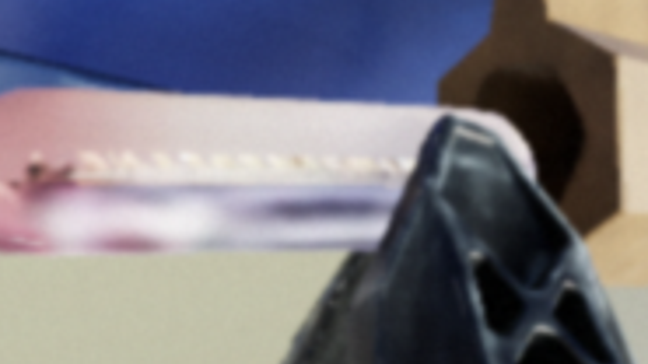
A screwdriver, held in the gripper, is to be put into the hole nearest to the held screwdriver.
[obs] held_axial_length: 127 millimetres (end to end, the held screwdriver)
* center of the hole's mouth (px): [519, 139]
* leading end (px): [507, 178]
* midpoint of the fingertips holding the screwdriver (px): [432, 168]
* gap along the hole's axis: 2 mm
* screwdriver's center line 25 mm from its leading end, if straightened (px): [361, 165]
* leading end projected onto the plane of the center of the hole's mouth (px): [515, 179]

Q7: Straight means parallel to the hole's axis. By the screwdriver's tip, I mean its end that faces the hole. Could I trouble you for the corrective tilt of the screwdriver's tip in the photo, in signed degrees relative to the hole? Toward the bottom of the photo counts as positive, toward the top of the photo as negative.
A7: +3°

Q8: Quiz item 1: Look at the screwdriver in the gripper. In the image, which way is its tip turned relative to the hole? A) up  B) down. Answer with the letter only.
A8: A

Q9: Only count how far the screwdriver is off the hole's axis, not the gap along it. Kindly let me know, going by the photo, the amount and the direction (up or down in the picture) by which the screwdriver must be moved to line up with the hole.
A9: Up, 5 mm

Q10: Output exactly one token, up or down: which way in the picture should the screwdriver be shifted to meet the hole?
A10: up

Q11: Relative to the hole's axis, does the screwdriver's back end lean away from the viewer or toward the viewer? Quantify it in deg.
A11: 8° away

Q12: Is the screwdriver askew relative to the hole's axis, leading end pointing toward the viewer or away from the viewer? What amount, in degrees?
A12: 8° toward
